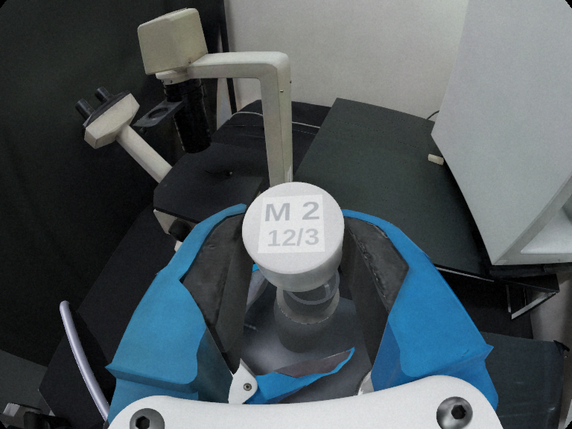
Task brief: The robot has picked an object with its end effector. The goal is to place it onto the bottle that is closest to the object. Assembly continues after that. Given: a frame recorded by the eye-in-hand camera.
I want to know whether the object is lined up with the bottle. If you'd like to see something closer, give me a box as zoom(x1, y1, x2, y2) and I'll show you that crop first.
zoom(220, 180, 410, 370)
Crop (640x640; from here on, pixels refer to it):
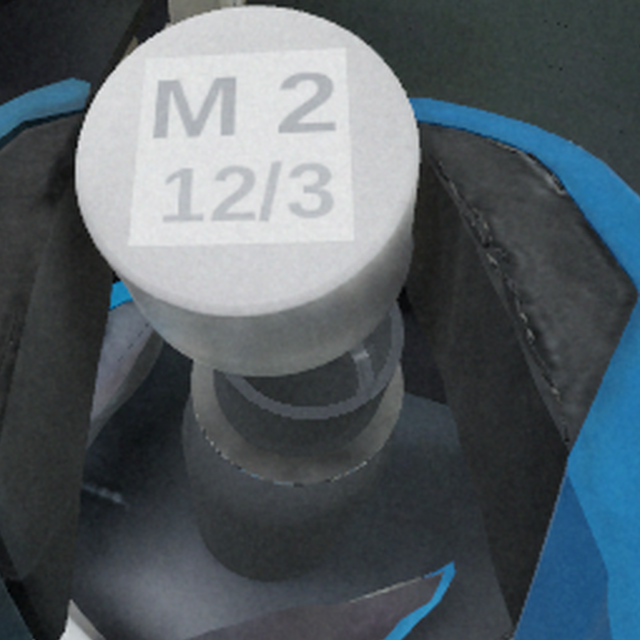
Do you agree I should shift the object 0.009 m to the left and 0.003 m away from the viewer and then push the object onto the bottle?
Not yet. That move goes the wrong way. Swing the object's upper end 6.3° to the right and 10.9° away from the viewer, pivoting on its bottom. Move the object 0.009 m to the right and 0.003 m away from the viewer. Then push it straight on.
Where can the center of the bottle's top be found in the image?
(308, 328)
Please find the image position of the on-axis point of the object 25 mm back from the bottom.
(244, 151)
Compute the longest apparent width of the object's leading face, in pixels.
291 px
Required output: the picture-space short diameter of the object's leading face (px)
268 px
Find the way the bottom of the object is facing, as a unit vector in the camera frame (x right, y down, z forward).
[0.15, 0.50, 0.86]
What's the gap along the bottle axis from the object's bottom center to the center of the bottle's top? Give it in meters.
0.037 m
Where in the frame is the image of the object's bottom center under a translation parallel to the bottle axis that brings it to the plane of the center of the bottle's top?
(258, 338)
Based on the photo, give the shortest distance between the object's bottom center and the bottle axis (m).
0.009 m
